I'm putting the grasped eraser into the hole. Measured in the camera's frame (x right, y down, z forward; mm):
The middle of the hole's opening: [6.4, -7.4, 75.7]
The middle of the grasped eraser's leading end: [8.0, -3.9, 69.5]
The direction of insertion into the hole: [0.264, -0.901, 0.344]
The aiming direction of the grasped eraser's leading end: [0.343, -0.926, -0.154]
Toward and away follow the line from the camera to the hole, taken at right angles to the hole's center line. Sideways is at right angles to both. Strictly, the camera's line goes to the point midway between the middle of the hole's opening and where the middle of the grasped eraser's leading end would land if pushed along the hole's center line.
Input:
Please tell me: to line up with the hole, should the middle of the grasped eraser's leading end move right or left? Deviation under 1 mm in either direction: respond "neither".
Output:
Left

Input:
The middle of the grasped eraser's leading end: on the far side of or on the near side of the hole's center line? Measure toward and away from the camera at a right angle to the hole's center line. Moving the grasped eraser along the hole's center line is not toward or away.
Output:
Near side

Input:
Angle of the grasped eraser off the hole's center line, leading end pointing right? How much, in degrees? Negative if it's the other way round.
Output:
6

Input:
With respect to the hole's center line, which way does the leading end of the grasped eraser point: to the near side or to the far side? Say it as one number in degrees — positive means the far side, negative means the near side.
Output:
-29
